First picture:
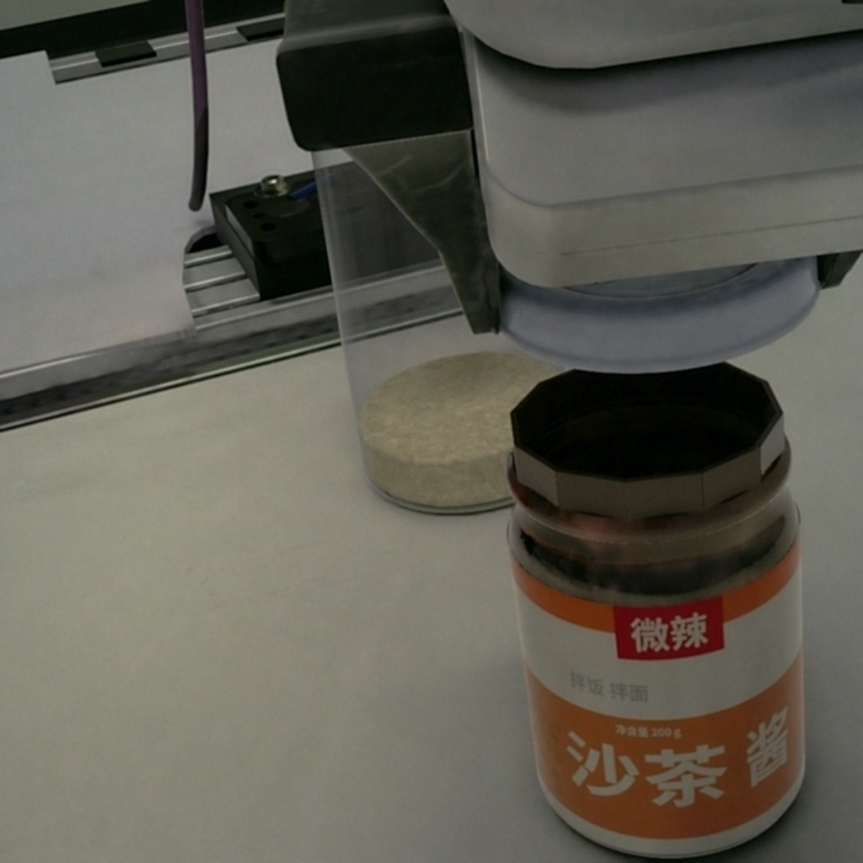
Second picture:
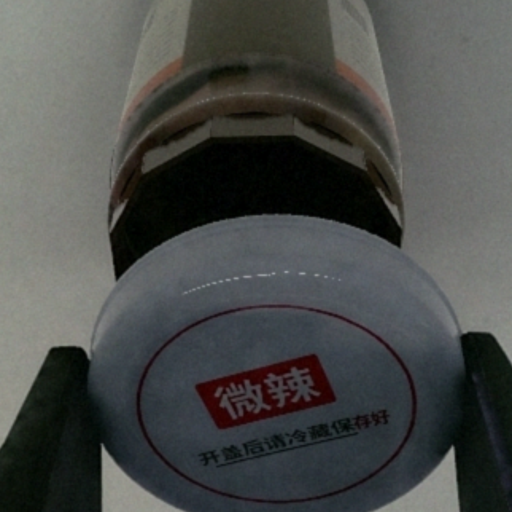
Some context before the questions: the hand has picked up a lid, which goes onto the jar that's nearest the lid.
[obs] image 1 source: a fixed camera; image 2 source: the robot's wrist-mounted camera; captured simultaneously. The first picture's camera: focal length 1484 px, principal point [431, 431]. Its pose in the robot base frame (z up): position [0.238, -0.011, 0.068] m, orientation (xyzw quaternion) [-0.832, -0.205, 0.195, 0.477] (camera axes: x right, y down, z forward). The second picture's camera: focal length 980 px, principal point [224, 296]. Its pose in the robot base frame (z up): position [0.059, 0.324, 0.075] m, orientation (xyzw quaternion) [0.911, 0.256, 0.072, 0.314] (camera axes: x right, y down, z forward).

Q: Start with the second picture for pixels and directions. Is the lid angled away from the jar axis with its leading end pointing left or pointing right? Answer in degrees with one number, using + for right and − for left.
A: +0.7

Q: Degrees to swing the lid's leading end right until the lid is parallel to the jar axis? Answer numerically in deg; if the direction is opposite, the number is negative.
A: -0.7

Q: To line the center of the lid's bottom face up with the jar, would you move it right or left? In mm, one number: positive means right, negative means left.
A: -3.5

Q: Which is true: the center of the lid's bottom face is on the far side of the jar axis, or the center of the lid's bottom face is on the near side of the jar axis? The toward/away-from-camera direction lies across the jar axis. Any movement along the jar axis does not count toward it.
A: far side

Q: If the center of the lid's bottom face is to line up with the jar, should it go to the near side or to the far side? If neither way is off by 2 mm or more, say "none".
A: near side

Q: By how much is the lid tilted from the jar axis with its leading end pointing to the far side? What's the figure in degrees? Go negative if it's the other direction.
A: -1.4
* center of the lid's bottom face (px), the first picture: [654, 297]
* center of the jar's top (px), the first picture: [643, 412]
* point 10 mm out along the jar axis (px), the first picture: [640, 368]
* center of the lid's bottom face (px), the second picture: [275, 366]
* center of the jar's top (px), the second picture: [255, 264]
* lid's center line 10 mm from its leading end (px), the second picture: [275, 408]
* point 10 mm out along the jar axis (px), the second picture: [255, 296]
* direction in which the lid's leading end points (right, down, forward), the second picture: [0.04, -0.63, 0.78]
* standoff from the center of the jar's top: 26.2 mm
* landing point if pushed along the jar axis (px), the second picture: [273, 274]
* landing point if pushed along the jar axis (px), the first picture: [661, 415]

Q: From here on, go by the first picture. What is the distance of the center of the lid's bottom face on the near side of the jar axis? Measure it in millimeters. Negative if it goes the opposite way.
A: +2.1
